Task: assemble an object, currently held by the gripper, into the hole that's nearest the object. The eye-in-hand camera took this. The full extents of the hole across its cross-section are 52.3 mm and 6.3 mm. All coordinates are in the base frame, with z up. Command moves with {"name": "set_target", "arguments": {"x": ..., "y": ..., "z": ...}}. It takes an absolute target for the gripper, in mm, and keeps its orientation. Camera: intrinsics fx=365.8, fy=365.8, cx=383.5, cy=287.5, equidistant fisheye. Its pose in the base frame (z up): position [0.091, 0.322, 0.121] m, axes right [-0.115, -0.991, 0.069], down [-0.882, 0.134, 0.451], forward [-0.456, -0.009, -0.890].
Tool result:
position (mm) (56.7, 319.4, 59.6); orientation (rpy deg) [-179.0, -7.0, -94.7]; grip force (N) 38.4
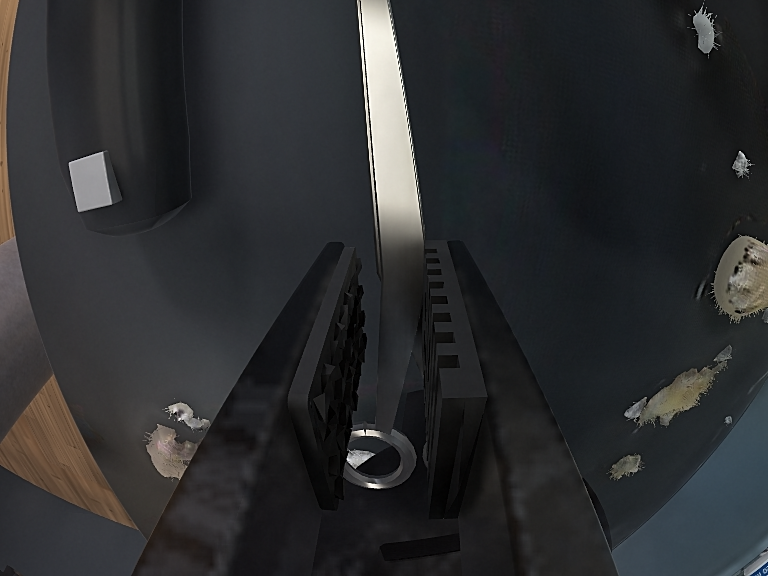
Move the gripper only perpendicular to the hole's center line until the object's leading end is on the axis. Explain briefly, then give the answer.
Now at (56.7, 319.4, 59.6)
Move by (0.0, -9.9, 16.8)
x: 56.7 + 0.0 = 56.7
y: 319.4 - 9.9 = 309.5
z: 59.6 + 16.8 = 76.4
So: {"name": "set_target", "arguments": {"x": 56.7, "y": 309.5, "z": 76.4}}
